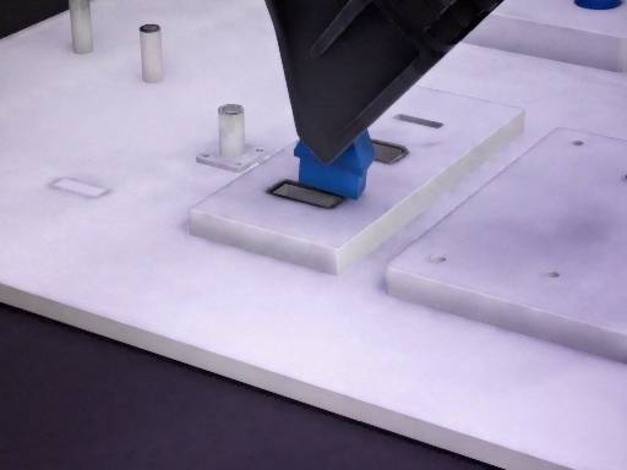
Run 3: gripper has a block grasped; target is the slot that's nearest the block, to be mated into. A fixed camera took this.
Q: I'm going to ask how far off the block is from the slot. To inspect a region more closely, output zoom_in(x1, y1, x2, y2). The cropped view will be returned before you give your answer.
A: zoom_in(230, 70, 430, 270)
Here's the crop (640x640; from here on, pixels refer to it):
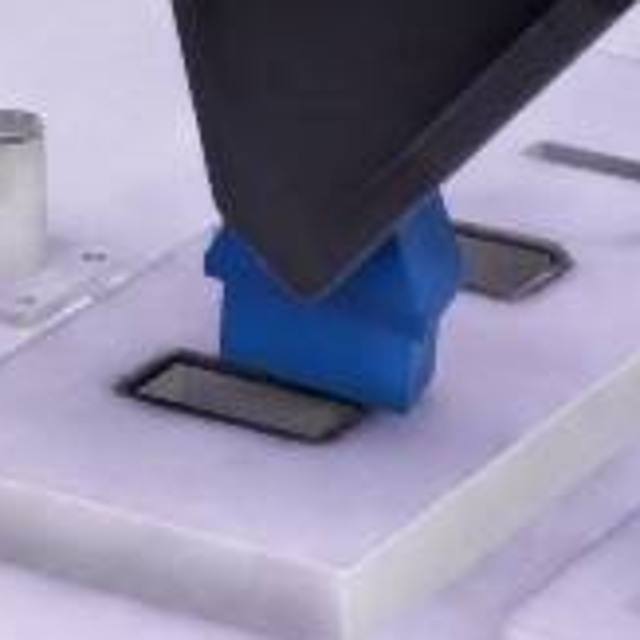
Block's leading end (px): (325, 367)
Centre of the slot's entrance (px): (245, 396)
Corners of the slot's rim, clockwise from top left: (125, 390), (176, 355), (366, 402), (316, 438)
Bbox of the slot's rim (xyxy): [125, 355, 366, 438]
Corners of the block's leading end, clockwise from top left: (247, 318), (433, 376), (405, 417), (217, 357)
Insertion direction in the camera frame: [0.02, 0.89, 0.45]
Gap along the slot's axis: 3.4 mm
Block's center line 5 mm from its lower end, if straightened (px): (324, 316)
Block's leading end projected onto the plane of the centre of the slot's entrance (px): (325, 401)
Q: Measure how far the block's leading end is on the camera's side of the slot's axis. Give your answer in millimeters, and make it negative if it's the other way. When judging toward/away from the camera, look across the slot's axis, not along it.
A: 1.3
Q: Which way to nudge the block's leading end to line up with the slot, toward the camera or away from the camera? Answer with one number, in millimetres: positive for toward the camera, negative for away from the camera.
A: -1.3
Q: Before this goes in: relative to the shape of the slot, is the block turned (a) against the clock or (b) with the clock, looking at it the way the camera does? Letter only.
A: a
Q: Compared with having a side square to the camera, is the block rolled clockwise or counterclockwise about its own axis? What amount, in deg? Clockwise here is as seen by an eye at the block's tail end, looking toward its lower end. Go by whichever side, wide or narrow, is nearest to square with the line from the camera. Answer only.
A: 20° clockwise
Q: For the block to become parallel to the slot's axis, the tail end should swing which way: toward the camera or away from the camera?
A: Away
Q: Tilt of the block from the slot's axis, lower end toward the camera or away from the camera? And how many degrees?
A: 13° away
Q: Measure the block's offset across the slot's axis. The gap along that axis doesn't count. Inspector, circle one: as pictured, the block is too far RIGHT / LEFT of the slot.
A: Right
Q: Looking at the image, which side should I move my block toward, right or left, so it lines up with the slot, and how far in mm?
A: Left, 7.2 mm
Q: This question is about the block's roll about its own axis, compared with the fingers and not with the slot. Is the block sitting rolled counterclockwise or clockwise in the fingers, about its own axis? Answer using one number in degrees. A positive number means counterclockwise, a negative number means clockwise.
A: 9
